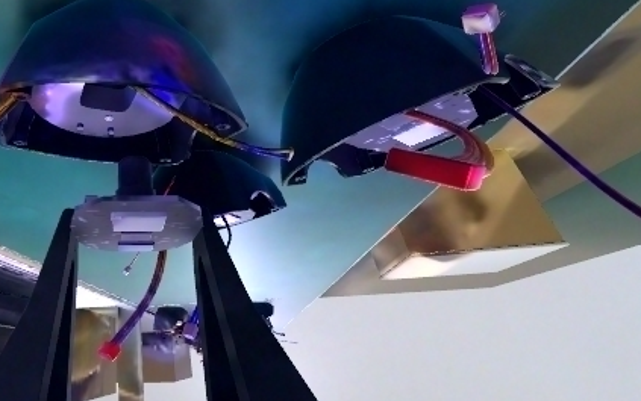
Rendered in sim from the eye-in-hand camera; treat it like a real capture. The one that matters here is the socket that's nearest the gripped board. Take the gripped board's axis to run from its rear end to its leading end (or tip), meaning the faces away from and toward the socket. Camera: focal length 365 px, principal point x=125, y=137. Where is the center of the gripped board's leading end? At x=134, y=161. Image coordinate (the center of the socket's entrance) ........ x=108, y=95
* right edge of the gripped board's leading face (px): x=151, y=161
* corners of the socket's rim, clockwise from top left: x=87, y=73, x=141, y=82, x=126, y=113, x=77, y=106
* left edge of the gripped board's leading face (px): x=117, y=161
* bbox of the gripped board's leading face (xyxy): [118, 154, 151, 167]
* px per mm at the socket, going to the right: 2.5
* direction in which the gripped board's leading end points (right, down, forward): [-0.01, -0.88, 0.47]
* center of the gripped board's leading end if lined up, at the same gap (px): x=107, y=162
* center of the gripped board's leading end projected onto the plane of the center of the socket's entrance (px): x=132, y=94
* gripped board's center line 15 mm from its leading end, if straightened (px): x=136, y=201
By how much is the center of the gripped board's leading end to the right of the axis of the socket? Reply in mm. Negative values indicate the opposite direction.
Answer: 9.5
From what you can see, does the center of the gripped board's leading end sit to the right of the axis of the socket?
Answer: yes
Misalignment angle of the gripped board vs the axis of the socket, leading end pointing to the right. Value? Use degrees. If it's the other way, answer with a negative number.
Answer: 1
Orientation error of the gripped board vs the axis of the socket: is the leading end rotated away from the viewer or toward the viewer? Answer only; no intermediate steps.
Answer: toward
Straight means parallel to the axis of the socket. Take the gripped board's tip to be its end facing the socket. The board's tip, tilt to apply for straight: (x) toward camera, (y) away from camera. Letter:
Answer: y
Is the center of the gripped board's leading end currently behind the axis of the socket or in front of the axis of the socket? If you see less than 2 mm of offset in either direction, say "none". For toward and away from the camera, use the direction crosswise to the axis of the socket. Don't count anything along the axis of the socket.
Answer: none
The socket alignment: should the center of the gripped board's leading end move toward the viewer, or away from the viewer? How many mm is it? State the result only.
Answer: away, 0.3 mm
